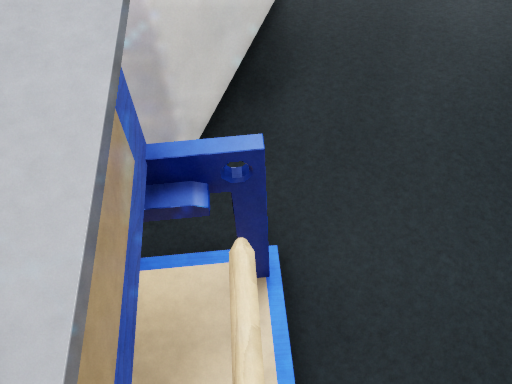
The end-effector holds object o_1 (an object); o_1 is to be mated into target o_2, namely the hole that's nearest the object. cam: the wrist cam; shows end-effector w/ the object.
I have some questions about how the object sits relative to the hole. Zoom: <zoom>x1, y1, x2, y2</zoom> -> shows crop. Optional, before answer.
<zoom>80, 110, 350, 380</zoom>
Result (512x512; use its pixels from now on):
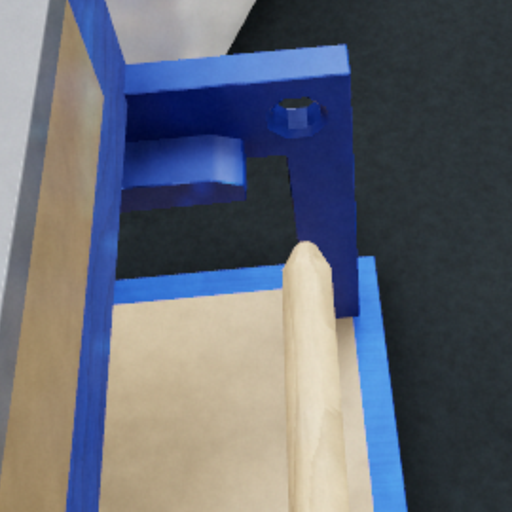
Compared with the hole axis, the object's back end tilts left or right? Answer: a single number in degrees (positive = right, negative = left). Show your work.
Leading end at x=305, y=247
30 mm back along its center line: x=314, y=409
If it were straight, that would be at x=318, y=420
The difference has a component of 3.7 px left
At about 6.84 px/mm, that's 3.7 / 6.84 = 0.5 mm
Its back end leans asin(0.5 / 30) = 1° that way, so its leading end points right
So: -1
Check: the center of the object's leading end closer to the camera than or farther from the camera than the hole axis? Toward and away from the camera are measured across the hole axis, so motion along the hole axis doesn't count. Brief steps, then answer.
Leading end at x=305, y=247, hole at x=296, y=117
Gap along the axis ≈ 33.2 mm
Pushed straight in, it lands at x=293, y=97
Its miss has a component of 20.7 px closer to the camera
Scale that way ≈ 3.35 px/mm
Offset = 20.7 / 3.35 = 6.2 mm
So: closer
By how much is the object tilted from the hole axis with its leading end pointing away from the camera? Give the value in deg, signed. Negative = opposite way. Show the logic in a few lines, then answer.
If it were straight, the object would be seen about 59° from end-on
It's seen about 51° from end-on
Its back end leans 59 - 51 = 8° closer to the camera, so its leading end points farther from the camera
So: 8
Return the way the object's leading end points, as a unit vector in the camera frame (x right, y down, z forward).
[-0.06, -0.71, 0.70]
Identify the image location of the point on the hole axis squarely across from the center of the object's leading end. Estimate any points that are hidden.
x=308, y=265
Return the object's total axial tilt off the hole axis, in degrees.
8 degrees
